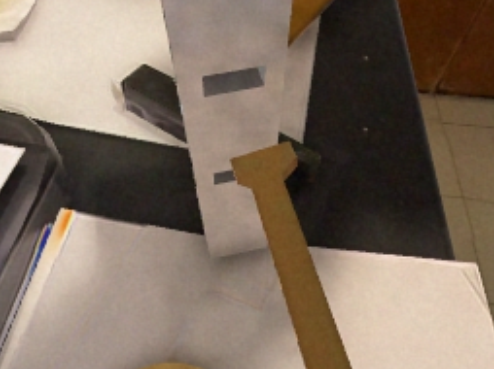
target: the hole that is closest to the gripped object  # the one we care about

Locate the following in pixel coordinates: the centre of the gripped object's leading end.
(260, 154)
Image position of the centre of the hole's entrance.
(234, 81)
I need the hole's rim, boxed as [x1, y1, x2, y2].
[201, 65, 266, 97]
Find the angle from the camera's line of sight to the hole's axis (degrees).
46.5
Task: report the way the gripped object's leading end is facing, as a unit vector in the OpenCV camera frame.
[-0.22, -0.77, 0.60]
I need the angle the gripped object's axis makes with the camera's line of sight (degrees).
57.5
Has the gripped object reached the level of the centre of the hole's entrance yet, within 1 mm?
no
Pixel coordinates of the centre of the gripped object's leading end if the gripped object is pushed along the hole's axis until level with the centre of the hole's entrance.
(231, 65)
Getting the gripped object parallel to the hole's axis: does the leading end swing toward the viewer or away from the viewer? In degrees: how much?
0.3° away
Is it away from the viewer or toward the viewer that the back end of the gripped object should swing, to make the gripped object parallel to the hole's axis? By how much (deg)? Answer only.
0.3° toward
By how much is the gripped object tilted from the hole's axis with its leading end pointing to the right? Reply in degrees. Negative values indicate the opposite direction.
-0.9
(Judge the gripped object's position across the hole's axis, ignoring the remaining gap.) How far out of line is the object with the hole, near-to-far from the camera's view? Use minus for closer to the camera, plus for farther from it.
-4.4 mm
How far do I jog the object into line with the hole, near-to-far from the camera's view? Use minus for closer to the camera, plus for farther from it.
+4.4 mm
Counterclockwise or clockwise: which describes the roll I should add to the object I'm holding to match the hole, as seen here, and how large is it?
Clockwise, 8.9°.
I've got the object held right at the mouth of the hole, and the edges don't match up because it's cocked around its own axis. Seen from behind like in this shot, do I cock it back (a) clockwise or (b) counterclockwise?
a
